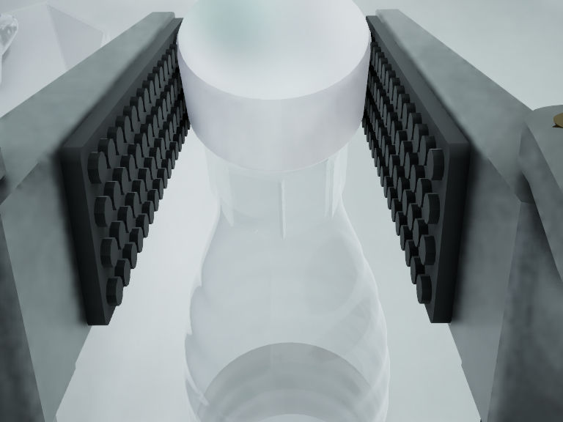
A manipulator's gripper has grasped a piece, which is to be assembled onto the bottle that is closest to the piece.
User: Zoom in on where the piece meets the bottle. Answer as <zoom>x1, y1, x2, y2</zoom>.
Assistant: <zoom>150, 0, 440, 290</zoom>
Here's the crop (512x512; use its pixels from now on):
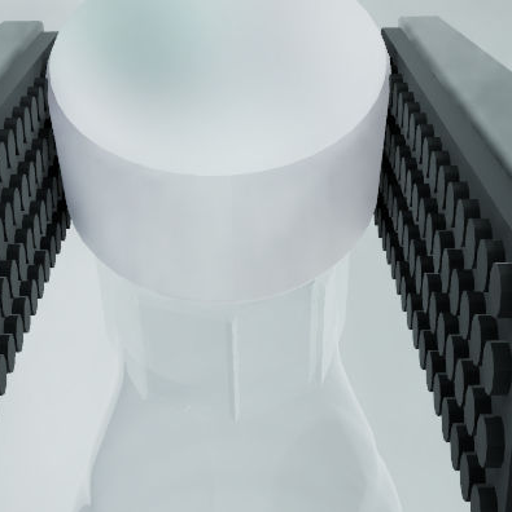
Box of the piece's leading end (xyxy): [71, 92, 374, 311]
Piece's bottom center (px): (222, 193)
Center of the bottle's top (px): (221, 233)
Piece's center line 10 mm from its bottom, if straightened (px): (219, 116)
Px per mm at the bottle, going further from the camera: 6.0
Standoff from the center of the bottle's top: 3.3 mm
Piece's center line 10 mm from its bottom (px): (220, 123)
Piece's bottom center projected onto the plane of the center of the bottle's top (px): (222, 217)
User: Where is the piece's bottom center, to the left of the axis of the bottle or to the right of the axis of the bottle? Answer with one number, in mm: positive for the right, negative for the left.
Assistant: 0.2
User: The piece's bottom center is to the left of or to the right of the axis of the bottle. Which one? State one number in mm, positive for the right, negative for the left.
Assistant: 0.2
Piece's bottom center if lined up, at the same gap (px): (220, 209)
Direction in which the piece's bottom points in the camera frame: [0.01, 0.59, 0.81]
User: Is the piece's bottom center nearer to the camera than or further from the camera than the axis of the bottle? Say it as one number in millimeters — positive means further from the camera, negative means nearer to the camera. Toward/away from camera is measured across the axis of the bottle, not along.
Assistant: 2.7
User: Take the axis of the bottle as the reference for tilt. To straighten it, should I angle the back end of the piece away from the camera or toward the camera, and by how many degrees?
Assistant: Away from the camera, 7 degrees
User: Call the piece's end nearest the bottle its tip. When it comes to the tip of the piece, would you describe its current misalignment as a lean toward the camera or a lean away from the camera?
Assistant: Away
